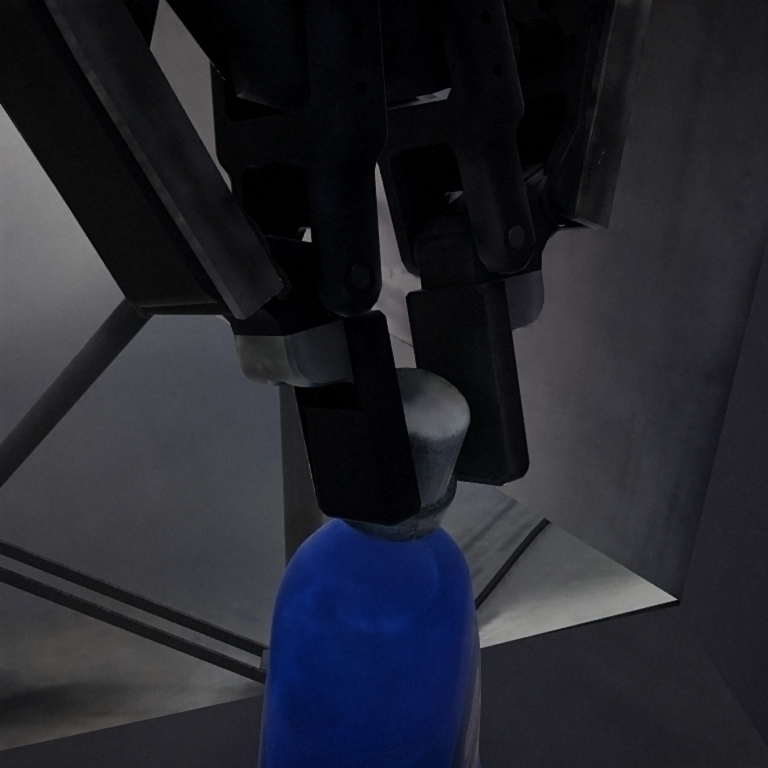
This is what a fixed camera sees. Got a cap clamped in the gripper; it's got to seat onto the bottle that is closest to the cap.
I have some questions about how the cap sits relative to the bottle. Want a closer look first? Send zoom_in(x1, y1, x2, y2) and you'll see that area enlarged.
zoom_in(250, 350, 520, 620)
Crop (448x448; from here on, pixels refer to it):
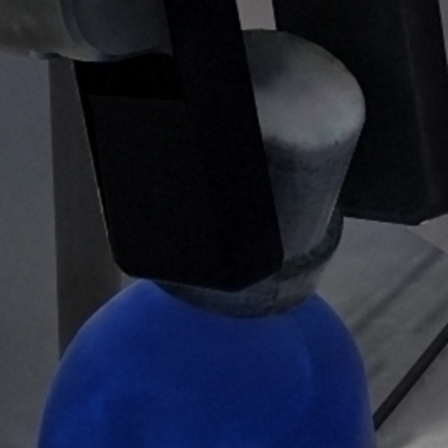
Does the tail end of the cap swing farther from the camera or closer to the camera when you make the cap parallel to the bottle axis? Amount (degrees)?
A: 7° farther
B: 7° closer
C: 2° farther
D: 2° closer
C
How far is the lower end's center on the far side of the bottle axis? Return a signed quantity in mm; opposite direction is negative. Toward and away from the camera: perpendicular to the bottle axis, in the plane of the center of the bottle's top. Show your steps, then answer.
Lower end at [222, 236], bottle at [210, 324]
Gap along the axis ≈ 7.6 mm
Pushed straight on, it lands at [220, 283]
Its miss has a component of 41.6 px farther from the camera
Scale that way ≈ 6.07 px/mm
Offset = 41.6 / 6.07 = 6.9 mm
Answer: +6.9
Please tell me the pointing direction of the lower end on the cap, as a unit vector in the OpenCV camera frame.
[-0.27, 0.72, 0.64]
